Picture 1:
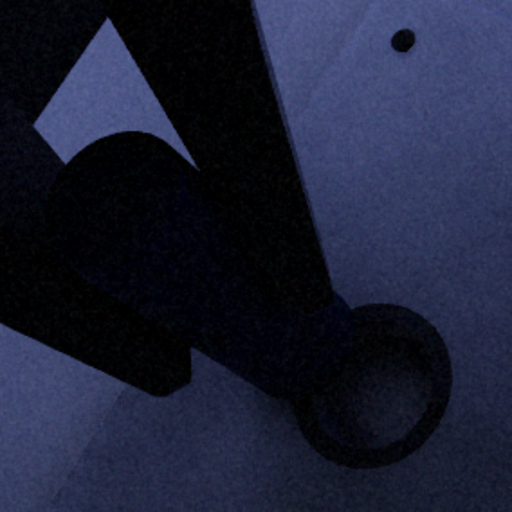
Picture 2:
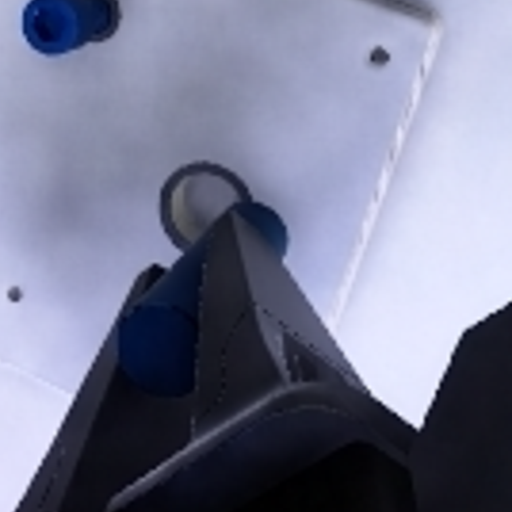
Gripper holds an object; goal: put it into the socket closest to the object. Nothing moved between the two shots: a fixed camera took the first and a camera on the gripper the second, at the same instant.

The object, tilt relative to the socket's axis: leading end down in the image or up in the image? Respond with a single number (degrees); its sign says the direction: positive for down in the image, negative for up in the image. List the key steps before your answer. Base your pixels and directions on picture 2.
Leading end at (252, 236)
30 mm back along its center line: (203, 298)
If it were straight, that would be at (203, 295)
The difference has a component of 3.3 px down in the image
At about 5.37 px/mm, that's 3.3 / 5.37 = 0.6 mm
Its back end leans asin(0.6 / 30) = 1° that way, so its leading end points up in the image
Answer: -1

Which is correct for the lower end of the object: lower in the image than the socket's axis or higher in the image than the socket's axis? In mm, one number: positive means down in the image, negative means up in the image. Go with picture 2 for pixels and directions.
+3.8

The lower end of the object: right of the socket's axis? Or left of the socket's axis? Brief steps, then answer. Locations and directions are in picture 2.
Leading end at (252, 236), socket at (206, 212)
Gap along the axis ≈ 1.6 mm
Pushed straight in, it lands at (254, 233)
Its miss has a component of 48.2 px right
Scale that way ≈ 4.46 px/mm
Offset = 48.2 / 4.46 = 10.8 mm
Answer: right

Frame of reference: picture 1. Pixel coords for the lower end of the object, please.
(300, 341)

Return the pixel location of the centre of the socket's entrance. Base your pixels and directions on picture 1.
(371, 384)

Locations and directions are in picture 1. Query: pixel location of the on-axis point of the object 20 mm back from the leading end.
(235, 292)

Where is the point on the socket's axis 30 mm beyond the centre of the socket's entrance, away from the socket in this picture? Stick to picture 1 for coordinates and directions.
(276, 317)

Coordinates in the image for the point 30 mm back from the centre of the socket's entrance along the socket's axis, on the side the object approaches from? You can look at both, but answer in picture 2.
(150, 265)

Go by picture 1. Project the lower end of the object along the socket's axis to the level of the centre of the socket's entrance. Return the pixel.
(304, 345)

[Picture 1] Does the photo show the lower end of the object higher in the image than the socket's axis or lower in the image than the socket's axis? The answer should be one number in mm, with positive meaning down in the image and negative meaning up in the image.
-6.1

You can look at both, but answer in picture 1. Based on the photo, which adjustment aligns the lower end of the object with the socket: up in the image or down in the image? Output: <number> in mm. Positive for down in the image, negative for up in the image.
+6.1
